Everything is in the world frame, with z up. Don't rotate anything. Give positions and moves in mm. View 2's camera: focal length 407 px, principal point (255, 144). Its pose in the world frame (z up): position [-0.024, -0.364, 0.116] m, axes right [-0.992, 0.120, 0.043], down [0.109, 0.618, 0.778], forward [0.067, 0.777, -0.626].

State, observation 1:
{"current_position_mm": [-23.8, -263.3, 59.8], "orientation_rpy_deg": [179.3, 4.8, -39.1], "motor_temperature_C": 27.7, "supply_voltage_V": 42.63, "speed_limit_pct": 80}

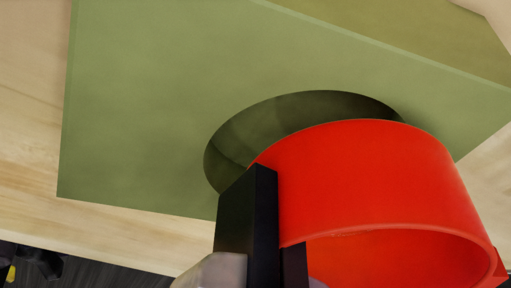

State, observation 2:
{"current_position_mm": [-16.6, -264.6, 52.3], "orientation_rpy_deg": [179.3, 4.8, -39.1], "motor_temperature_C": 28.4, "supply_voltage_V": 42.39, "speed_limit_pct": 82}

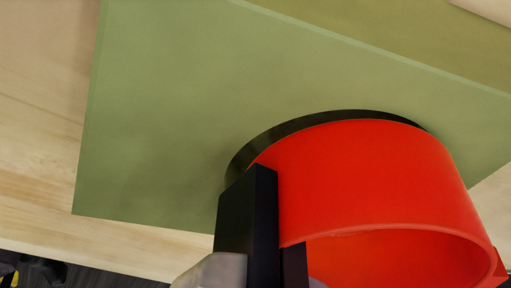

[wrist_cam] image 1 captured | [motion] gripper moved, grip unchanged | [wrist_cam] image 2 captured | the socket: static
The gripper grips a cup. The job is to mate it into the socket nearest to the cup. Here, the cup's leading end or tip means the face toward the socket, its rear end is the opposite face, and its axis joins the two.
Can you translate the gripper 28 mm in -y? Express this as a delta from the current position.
[0.0, -28.0, 0.0]
